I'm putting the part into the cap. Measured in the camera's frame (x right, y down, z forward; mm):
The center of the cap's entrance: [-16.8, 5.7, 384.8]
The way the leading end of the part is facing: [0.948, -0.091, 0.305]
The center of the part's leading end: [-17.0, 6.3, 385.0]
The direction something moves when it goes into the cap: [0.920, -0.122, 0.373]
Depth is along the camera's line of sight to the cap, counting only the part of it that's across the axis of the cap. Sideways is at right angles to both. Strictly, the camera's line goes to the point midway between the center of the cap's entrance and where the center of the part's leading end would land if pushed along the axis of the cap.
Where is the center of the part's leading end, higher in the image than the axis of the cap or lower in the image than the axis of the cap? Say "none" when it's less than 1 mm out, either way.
none
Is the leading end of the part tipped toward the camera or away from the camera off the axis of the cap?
Toward
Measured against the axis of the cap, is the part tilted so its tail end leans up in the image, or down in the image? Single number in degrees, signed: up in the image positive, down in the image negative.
2
